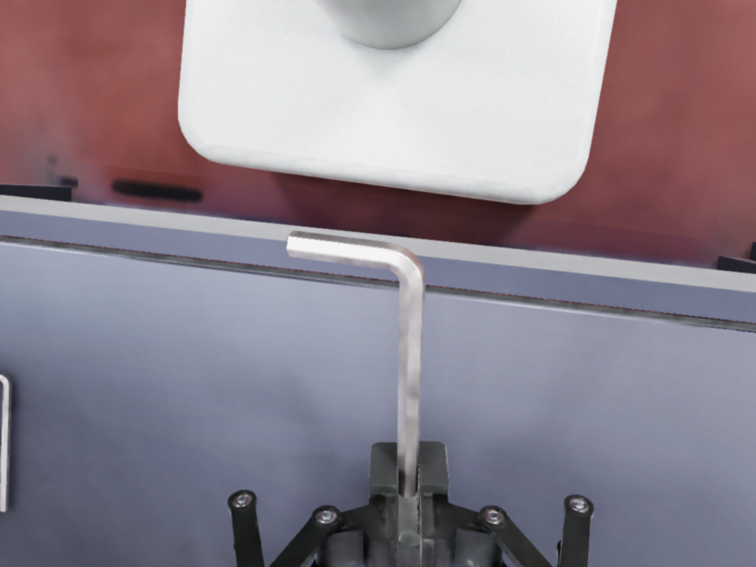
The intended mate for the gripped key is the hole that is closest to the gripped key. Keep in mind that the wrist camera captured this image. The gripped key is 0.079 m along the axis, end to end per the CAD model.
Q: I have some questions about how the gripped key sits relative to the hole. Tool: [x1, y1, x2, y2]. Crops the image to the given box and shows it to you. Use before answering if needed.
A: [270, 350, 480, 560]
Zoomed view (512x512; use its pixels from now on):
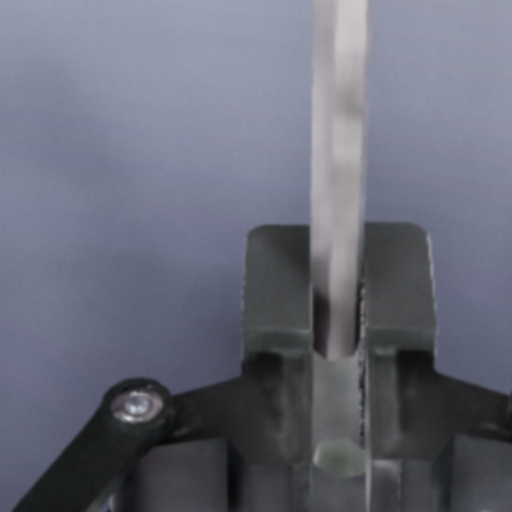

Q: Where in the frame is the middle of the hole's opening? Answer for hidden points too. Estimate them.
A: (341, 458)

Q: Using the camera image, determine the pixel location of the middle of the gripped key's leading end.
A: (334, 342)

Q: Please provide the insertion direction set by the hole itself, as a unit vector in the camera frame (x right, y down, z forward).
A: [-0.07, 0.93, 0.35]

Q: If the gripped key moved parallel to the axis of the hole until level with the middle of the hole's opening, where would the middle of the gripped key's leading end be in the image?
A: (319, 484)

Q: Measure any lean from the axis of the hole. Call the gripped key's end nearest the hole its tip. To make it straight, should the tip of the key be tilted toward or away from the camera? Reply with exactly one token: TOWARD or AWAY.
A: TOWARD

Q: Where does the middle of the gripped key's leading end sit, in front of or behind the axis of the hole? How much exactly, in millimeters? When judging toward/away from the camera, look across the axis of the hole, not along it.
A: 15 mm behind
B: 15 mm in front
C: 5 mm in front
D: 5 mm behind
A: C

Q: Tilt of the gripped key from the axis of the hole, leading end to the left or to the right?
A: Right

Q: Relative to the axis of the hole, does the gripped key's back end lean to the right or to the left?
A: Left

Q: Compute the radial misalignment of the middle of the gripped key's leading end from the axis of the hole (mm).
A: 5 mm
